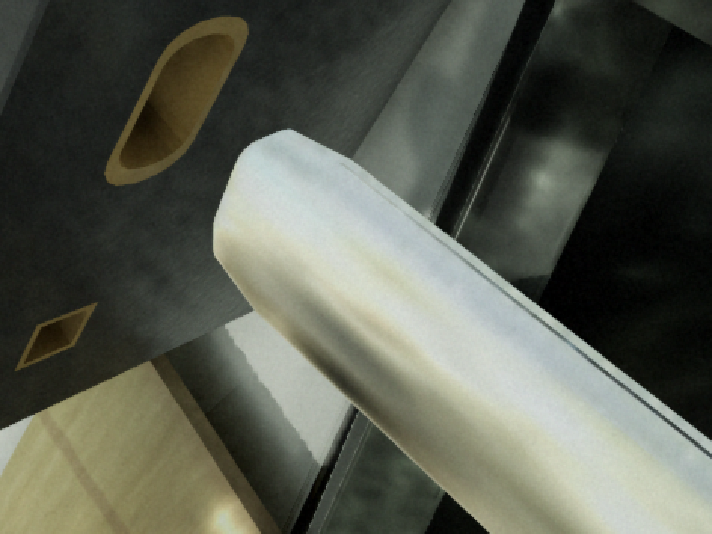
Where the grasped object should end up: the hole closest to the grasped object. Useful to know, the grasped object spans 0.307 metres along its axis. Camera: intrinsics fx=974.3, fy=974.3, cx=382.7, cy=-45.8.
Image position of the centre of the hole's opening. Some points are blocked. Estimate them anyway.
(177, 103)

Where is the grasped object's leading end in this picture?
(242, 183)

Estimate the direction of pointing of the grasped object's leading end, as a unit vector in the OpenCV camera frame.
[-0.75, -0.47, 0.46]

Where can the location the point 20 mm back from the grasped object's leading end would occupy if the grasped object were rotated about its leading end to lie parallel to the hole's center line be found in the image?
(360, 325)

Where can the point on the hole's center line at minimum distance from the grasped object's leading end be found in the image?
(243, 182)

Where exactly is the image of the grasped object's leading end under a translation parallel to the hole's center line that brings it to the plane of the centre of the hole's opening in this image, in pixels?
(175, 104)

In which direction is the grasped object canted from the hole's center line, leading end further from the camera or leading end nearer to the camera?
Further

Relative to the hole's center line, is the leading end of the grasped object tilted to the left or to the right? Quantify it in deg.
9 degrees left

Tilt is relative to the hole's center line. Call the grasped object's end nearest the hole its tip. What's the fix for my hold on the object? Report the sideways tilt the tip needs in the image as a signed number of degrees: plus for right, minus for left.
9°

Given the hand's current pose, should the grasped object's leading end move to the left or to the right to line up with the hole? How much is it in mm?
0.2 mm right

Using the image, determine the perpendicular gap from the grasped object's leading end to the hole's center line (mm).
0.2
